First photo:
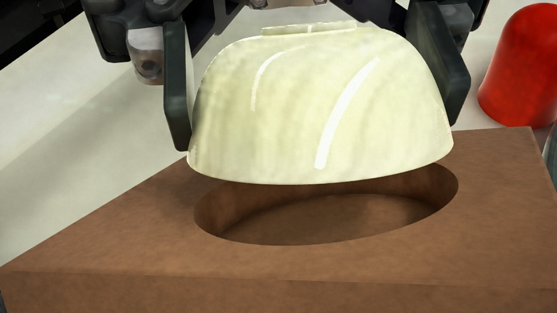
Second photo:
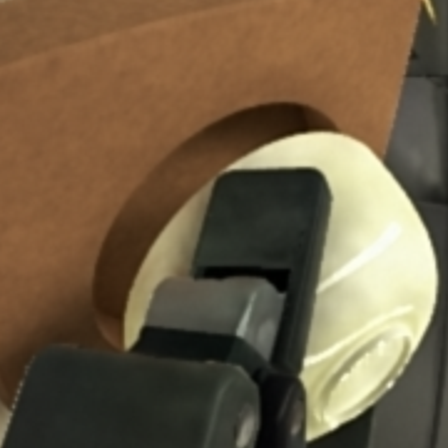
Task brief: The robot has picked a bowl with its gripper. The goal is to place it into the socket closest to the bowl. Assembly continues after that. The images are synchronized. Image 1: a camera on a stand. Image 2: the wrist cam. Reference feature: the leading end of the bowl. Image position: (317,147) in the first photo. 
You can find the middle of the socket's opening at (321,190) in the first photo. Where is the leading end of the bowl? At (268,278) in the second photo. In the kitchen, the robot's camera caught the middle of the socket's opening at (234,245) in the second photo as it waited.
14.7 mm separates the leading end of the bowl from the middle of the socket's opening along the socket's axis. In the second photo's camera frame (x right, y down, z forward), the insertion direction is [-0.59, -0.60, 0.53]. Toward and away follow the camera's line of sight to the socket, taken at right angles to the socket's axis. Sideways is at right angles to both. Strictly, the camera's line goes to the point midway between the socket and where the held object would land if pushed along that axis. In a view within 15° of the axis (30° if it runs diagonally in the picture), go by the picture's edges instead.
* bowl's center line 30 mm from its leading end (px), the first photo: (310,51)
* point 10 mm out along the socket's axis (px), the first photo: (317,161)
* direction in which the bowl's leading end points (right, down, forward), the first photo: [0.09, 0.97, 0.25]
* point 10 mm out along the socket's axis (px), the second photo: (256,268)
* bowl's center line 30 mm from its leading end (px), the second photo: (346,358)
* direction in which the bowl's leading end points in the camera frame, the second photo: [-0.57, -0.57, 0.59]
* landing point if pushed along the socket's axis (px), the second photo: (234,243)
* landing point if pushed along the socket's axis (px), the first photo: (322,190)
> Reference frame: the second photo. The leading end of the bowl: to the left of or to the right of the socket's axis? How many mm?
0 mm
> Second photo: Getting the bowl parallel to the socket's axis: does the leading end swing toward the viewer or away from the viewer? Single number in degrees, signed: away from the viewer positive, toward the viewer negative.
-4
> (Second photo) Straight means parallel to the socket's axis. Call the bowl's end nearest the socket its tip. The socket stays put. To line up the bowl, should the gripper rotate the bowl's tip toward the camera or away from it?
Rotate the tip 4° toward the camera.
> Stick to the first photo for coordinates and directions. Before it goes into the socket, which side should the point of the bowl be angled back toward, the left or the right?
It should be angled back toward the right.
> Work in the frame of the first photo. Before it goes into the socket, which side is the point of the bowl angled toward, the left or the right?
It's angled toward the left.
